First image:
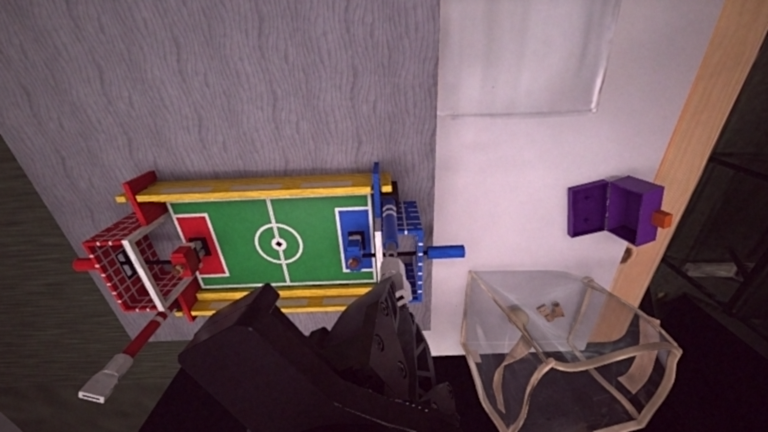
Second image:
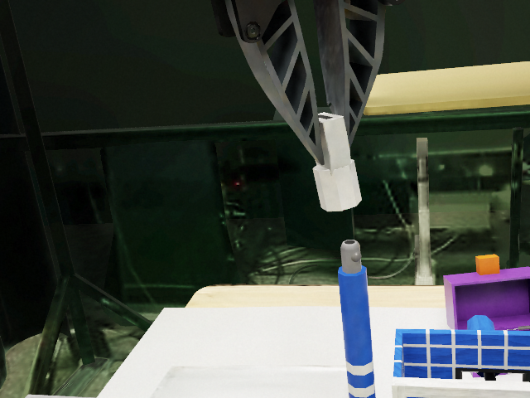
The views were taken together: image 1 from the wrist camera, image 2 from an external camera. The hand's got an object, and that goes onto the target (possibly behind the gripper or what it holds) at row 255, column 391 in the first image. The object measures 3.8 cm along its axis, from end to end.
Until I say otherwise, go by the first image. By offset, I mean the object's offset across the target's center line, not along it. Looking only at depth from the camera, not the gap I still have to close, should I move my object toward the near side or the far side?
Toward the far side.
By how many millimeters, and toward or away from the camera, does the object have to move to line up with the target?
2.2 mm away from the camera.
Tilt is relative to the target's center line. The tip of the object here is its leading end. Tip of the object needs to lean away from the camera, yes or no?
No
